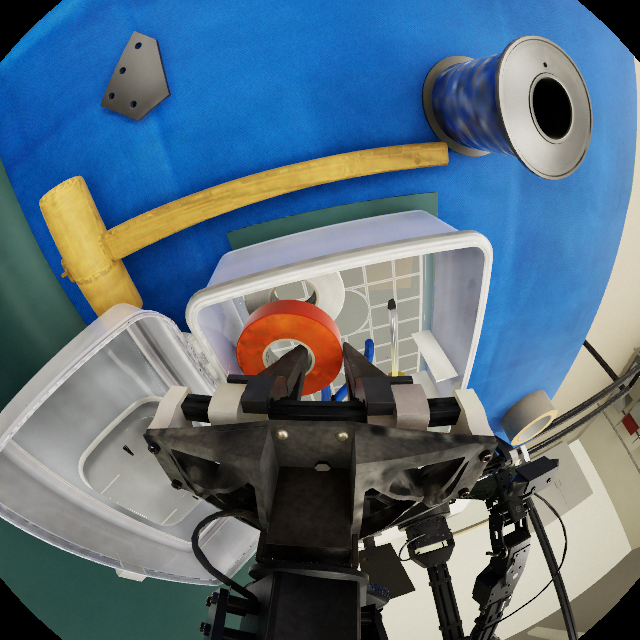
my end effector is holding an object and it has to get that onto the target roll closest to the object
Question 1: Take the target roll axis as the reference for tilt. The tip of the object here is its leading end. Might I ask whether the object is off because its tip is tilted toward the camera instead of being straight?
No
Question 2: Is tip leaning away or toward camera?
away
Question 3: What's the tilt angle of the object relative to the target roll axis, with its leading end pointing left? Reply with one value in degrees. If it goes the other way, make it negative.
-6
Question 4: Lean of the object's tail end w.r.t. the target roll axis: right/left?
left
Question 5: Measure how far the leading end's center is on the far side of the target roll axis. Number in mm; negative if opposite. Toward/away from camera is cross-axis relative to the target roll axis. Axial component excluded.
26.8
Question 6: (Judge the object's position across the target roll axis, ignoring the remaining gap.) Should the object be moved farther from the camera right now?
No
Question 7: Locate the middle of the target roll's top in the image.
(294, 299)
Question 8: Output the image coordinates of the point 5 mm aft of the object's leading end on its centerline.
(290, 348)
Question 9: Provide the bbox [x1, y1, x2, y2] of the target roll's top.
[244, 253, 345, 338]
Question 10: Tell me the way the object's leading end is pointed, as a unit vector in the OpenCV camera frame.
[0.00, -0.52, 0.85]
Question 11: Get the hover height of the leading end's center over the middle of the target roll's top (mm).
17.7 mm
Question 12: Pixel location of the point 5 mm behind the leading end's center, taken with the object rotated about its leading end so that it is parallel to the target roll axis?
(291, 348)
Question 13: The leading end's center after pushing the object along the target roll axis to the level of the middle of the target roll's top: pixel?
(290, 328)
